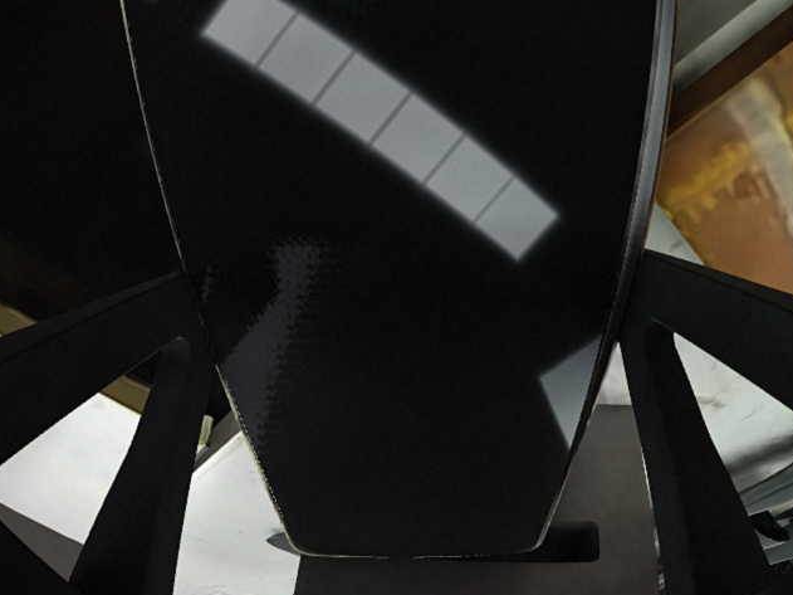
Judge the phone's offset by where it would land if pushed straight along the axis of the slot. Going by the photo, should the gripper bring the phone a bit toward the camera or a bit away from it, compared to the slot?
A bit away from the camera, 4.4 mm.

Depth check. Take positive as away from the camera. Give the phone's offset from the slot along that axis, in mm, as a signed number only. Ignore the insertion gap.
-4.4

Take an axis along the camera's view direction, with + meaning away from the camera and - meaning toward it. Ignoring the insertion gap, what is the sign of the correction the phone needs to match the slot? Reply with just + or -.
+

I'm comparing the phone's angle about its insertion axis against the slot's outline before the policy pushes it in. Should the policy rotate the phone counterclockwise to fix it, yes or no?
No.

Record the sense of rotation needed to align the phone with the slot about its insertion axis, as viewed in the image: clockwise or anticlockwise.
clockwise

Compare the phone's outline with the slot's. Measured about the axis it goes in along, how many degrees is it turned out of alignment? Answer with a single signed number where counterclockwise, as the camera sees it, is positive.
+5.0 degrees

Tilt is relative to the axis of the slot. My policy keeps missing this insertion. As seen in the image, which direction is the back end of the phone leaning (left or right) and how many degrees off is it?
Left, 2.3 degrees

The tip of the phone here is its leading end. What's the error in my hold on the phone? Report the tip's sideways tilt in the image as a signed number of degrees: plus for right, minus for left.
2.3°

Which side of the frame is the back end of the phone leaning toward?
Left

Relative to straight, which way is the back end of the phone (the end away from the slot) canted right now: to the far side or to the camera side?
Far side

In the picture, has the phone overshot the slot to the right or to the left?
It has overshot to the left.

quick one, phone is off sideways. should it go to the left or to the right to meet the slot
to the right
